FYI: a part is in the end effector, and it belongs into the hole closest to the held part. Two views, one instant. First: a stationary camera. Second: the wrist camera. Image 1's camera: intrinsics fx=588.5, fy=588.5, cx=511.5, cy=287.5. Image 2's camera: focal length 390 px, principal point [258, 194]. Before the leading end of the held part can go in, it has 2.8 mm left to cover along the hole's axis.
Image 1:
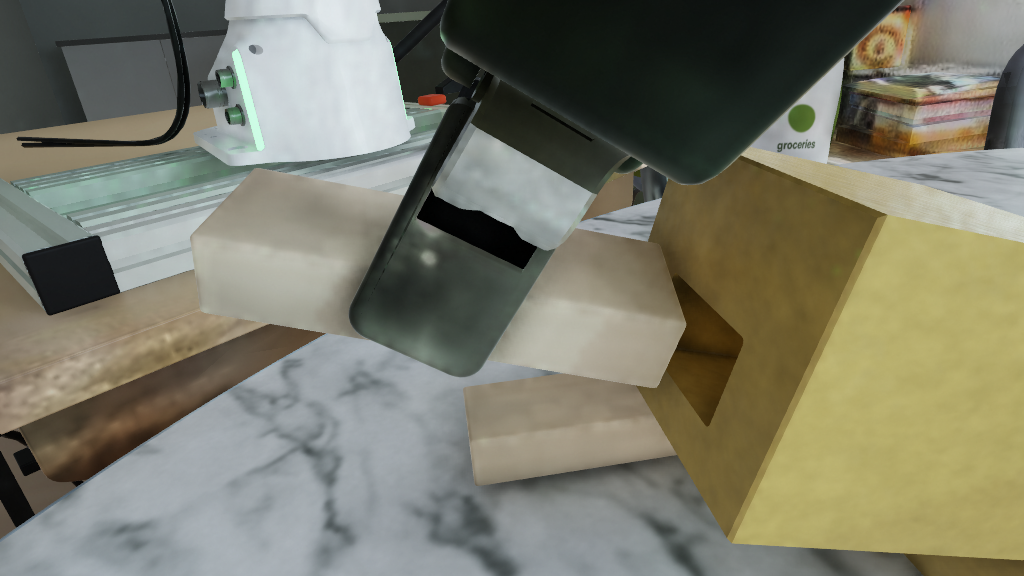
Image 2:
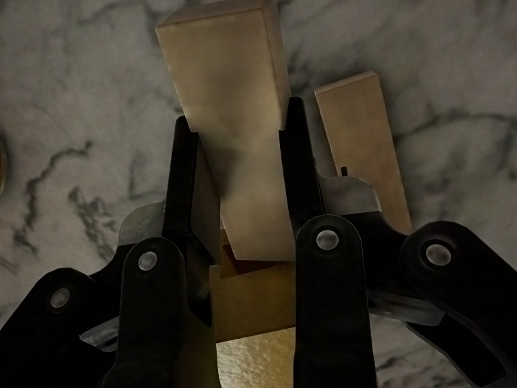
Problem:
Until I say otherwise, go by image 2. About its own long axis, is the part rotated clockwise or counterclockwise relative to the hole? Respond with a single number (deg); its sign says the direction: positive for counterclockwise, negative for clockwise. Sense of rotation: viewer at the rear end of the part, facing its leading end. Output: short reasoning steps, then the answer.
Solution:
Across its leading end, its midline runs from [240, 244] to [311, 245]
Matched to the hole, that would run from [239, 250] to [311, 239]
So it's rolled about 13° clockwise
So: -13
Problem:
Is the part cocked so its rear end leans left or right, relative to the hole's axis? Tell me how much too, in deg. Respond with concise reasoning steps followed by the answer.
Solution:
Leading end at [274, 245]
50 mm back along its center line: [241, 112]
If it were straight, that would be at [216, 120]
The difference has a component of 25.5 px right
At about 3.83 px/mm, that's 25.5 / 3.83 = 6.7 mm
Its rear end leans asin(6.7 / 50) = 8° that way, so its leading end points left
So: right, 8 degrees
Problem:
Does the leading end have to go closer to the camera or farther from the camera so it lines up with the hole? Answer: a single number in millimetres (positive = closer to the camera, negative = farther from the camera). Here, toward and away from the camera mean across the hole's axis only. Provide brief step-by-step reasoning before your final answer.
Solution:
Image 2: leading end at [274, 245], hole at [255, 253]
Image 1: leading end at [659, 312], hole at [689, 343]
Let g be the gap along the axis, d the offset away from image 2's camera, and s the offset to the right in image 2
s ≈ 7.3 mm
In image 2 it looks -0.8 mm out along the axis: 0.71 g + 0.7 d - 0.03 s = -0.8
In image 1 it looks -4.7 mm across the axis (down is positive): 0.99 d - 0.14 s = -4.7
Solving: g = 2.8 mm, d = -3.7 mm
So: -3.7
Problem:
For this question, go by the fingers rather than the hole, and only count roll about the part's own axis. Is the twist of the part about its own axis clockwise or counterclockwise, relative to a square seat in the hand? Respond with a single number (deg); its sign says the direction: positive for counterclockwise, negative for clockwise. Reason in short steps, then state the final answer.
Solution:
Across its leading end, its midline runs from [240, 244] to [311, 245]
Square in the fingers, that would run from [239, 249] to [311, 240]
So it's rolled about 11° clockwise
So: -11
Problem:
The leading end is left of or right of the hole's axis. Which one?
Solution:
right
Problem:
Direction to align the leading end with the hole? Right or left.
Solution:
left
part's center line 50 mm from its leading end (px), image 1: [379, 262]
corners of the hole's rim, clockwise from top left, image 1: [674, 271], [745, 339], [707, 429], [648, 346]
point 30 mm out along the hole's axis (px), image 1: [517, 319]
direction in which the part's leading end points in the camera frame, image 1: [0.98, 0.18, 0.08]
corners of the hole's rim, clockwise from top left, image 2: [222, 245], [289, 228], [292, 261], [219, 279]
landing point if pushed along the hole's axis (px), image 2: [277, 250]
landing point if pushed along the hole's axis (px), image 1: [674, 314]
